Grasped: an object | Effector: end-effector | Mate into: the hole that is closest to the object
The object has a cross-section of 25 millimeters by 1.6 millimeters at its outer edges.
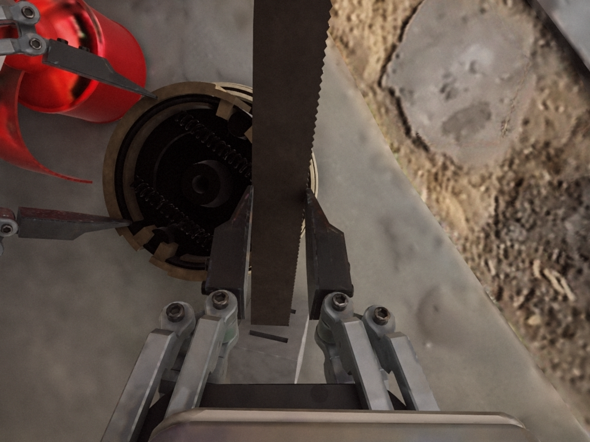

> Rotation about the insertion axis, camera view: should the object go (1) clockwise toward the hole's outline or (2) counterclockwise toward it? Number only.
1

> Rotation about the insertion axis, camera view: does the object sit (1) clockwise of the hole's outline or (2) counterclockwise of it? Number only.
2

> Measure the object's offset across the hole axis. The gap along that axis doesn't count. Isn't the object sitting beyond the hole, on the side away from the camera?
No

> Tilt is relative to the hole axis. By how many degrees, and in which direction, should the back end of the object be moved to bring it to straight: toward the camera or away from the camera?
10°, away from the camera
